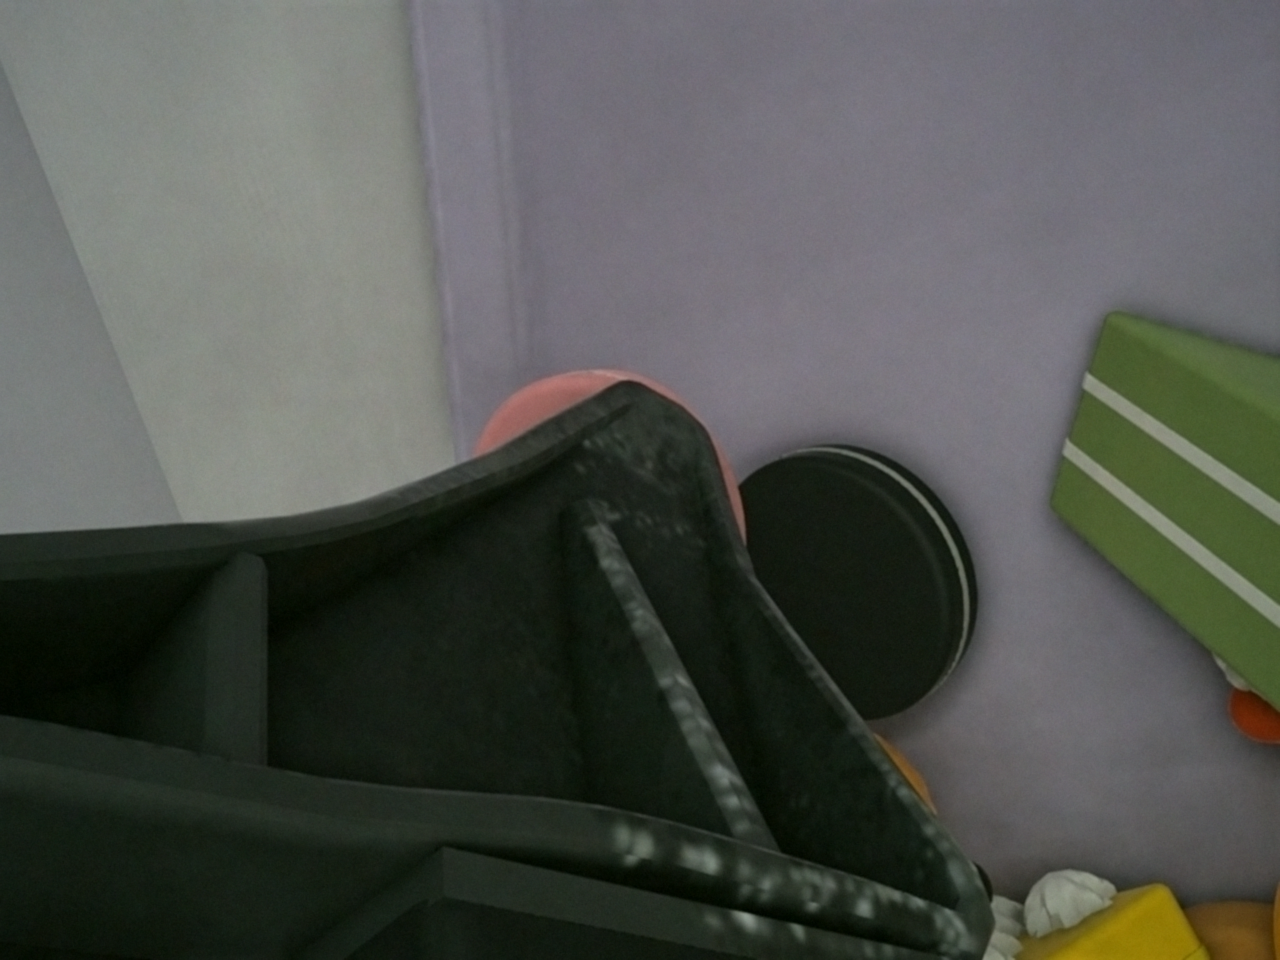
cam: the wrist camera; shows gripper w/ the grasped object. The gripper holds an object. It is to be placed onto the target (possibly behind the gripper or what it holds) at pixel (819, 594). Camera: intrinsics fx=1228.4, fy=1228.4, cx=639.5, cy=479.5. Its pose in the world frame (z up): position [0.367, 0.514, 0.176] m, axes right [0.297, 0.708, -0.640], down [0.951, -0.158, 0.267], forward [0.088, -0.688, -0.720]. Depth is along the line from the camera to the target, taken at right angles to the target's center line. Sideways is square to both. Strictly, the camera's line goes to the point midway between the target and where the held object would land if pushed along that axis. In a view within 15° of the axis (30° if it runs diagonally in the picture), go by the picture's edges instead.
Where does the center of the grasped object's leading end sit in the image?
x=622, y=519
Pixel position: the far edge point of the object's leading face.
x=529, y=575
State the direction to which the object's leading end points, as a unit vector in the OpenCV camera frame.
[0.60, -0.18, 0.78]
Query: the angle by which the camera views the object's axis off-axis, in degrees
40.4
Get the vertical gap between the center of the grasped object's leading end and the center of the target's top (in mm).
35.7
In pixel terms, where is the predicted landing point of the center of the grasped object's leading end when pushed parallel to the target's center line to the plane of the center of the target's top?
x=761, y=457
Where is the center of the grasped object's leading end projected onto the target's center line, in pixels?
x=689, y=676
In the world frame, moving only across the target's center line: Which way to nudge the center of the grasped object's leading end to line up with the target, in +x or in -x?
+x
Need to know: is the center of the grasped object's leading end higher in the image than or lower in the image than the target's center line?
Higher
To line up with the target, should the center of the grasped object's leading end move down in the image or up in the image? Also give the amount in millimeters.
24.7 mm down
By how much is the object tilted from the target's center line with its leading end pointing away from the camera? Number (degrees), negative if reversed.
5.5
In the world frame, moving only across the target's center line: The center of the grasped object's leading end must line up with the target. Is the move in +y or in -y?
+y
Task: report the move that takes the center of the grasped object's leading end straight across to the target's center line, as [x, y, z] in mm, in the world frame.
[24.6, 3.4, 0.0]
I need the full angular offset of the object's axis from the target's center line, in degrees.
6.4
